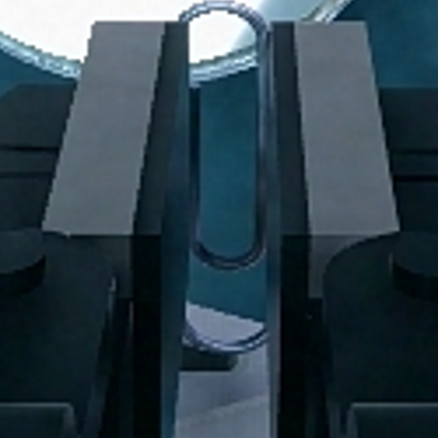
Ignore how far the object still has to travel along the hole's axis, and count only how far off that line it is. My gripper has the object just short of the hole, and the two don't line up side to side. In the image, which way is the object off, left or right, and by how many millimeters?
Right, 4.9 mm

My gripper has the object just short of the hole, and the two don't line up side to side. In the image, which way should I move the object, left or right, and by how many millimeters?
Left, 4.9 mm

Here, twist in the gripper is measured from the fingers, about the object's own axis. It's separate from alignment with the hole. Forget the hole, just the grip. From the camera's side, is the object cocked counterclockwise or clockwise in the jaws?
clockwise

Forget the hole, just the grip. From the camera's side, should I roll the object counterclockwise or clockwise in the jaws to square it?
counterclockwise

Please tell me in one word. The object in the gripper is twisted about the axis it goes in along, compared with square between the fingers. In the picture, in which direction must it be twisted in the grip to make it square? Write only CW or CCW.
CCW

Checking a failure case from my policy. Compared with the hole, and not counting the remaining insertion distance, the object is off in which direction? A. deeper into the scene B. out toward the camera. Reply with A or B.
B

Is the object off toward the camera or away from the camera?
toward the camera

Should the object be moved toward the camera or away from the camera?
away from the camera

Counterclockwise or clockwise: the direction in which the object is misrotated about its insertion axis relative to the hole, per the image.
clockwise
